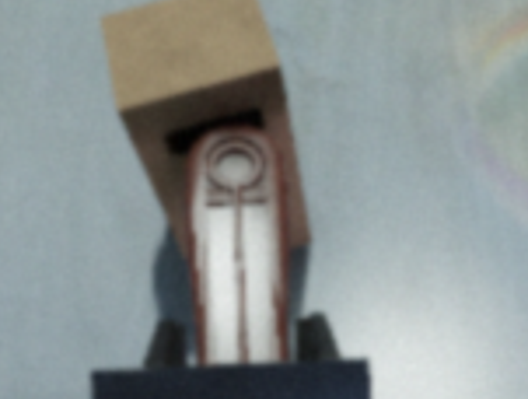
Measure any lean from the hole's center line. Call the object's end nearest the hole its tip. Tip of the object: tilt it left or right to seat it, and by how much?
Left by 11°
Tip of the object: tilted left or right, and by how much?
Right by 11°
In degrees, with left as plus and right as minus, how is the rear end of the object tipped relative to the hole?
+11°
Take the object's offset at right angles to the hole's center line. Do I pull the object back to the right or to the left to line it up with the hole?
left
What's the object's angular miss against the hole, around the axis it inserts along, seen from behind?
7 degrees clockwise
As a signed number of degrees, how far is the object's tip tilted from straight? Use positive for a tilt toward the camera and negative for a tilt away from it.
+4°
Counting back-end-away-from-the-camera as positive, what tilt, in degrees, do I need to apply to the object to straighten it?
-4 degrees
